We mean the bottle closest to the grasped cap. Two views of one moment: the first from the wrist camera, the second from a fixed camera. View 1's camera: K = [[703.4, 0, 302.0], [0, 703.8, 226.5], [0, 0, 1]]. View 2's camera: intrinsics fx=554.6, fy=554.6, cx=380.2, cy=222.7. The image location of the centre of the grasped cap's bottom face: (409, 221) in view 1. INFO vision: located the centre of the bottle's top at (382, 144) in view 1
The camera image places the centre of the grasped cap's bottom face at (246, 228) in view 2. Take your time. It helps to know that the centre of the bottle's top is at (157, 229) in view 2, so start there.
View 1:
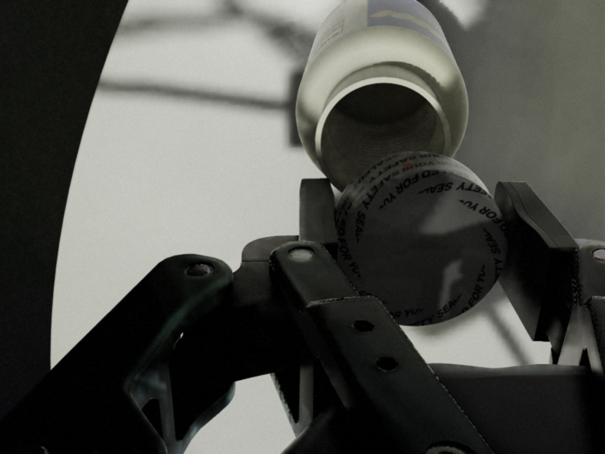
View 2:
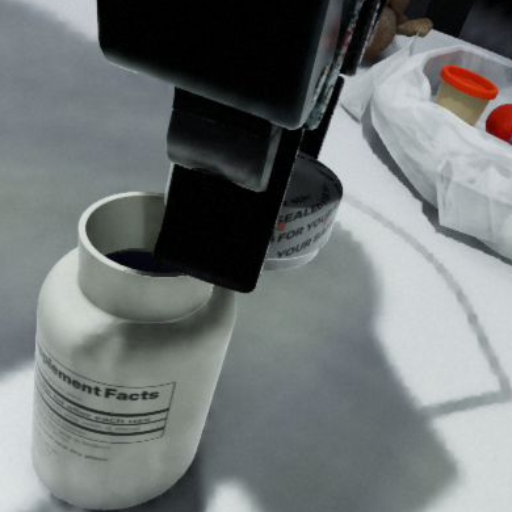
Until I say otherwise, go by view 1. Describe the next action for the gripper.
Swing the grasped cap's tail end 6.2° left, pivoting on its leading end. Shift the grasped cap 4.9 mm left and 19.7 mm toward the camera. Then slide it straight on.
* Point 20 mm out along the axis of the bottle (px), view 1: (383, 176)
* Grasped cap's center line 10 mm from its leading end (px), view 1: (415, 239)
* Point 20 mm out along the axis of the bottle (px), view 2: (170, 157)
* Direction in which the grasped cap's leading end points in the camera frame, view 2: [-0.32, 0.86, 0.41]
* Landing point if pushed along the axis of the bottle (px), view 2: (243, 240)
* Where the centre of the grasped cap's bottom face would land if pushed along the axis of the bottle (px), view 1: (408, 214)
